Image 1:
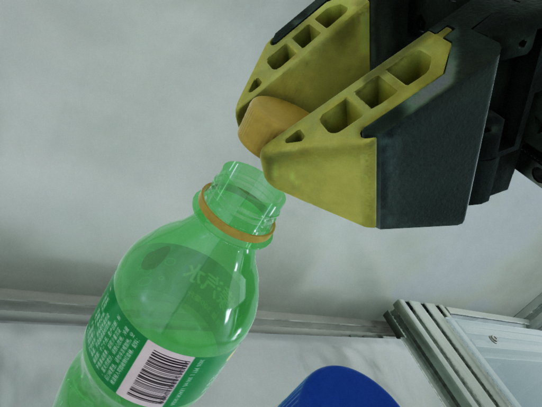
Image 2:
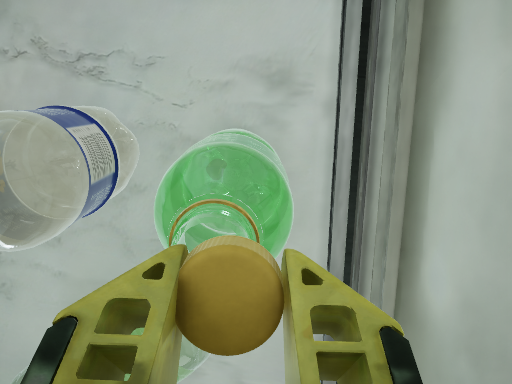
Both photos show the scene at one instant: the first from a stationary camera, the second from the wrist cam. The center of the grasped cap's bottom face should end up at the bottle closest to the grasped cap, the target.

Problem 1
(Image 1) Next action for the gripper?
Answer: Swing the grasped cap's tail end 5 deg right and 3 deg away from the camera, pivoting on its leading end. Shift the grasped cap 8 mm towards the camera. Then guide it straight on.

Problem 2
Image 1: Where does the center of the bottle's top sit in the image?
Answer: (255, 183)

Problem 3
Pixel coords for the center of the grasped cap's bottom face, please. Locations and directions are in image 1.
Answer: (276, 148)

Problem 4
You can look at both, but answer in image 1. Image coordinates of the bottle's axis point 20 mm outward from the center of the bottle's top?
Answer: (284, 135)

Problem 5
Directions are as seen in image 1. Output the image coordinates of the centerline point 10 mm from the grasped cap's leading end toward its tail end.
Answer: (289, 123)

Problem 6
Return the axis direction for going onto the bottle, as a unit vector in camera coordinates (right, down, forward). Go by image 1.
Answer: [-0.49, 0.75, 0.43]

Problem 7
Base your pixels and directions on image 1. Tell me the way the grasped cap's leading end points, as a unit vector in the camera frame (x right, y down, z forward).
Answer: [-0.41, 0.77, 0.49]

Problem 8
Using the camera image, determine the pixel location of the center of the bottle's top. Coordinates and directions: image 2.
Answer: (210, 256)

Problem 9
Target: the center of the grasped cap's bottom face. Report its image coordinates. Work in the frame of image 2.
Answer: (229, 287)

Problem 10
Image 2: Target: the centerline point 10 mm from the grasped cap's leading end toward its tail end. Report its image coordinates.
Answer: (227, 299)

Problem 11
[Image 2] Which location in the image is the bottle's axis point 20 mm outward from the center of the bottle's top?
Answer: (202, 281)

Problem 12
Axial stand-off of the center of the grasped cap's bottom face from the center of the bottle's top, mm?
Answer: 12 mm

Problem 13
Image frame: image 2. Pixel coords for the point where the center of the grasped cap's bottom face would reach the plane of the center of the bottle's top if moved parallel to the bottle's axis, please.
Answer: (232, 272)

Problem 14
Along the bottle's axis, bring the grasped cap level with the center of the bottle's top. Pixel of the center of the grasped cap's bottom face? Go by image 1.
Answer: (260, 175)

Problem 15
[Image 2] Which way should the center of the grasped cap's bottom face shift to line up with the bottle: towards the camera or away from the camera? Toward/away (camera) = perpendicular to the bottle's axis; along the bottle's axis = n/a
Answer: Towards

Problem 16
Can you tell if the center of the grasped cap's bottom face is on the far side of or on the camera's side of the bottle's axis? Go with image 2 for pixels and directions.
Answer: Far side
